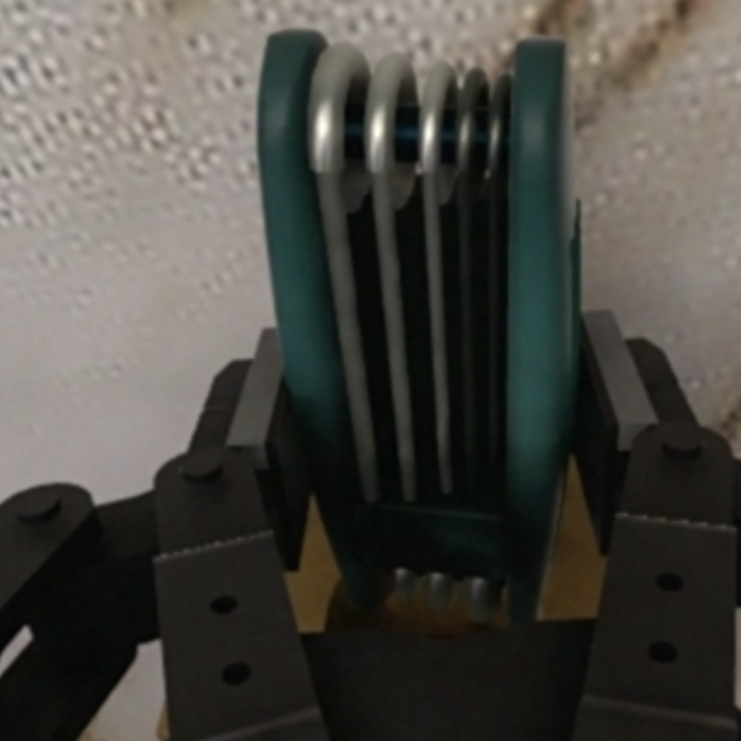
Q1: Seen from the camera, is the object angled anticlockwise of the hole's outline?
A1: No

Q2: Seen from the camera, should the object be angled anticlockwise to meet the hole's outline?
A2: Yes

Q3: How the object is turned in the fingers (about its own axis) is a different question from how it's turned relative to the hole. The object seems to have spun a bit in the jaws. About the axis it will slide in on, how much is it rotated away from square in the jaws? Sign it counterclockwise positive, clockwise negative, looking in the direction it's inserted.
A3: -12°

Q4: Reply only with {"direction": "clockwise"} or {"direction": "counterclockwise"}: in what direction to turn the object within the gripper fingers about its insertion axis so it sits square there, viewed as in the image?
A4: {"direction": "counterclockwise"}

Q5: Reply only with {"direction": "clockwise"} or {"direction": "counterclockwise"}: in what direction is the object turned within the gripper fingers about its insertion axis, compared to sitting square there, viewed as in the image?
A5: {"direction": "clockwise"}

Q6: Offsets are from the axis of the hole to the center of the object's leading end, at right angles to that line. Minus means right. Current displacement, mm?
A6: -4.4 mm

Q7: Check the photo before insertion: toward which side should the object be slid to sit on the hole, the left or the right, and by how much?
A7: The left, 4.4 mm

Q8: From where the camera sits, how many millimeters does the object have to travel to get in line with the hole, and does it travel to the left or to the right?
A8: 4.4 mm, to the left
